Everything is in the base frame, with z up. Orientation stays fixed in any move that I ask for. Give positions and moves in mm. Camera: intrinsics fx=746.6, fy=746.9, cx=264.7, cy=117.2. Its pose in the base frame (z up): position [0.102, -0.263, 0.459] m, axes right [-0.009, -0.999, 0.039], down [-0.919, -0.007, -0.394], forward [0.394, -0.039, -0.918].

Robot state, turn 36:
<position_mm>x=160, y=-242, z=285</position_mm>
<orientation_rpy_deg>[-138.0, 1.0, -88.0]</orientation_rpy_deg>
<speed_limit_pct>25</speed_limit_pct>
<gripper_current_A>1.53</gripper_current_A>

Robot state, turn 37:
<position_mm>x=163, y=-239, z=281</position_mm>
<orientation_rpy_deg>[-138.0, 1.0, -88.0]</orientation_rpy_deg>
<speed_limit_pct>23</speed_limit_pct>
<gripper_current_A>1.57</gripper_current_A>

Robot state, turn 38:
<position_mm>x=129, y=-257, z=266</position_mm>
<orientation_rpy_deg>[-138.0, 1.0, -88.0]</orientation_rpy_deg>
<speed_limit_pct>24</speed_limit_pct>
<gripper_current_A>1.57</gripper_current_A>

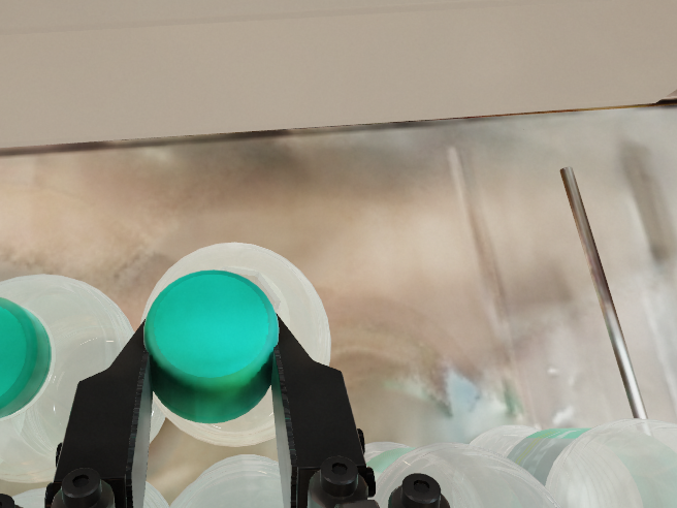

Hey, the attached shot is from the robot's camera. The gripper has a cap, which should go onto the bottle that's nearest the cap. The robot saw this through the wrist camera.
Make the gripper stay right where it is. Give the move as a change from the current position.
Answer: x=0, y=0, z=0
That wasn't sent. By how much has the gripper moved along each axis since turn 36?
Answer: x=-31, y=-15, z=-19
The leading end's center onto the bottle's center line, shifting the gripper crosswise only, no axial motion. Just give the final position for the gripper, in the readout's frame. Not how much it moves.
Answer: x=143, y=-262, z=266
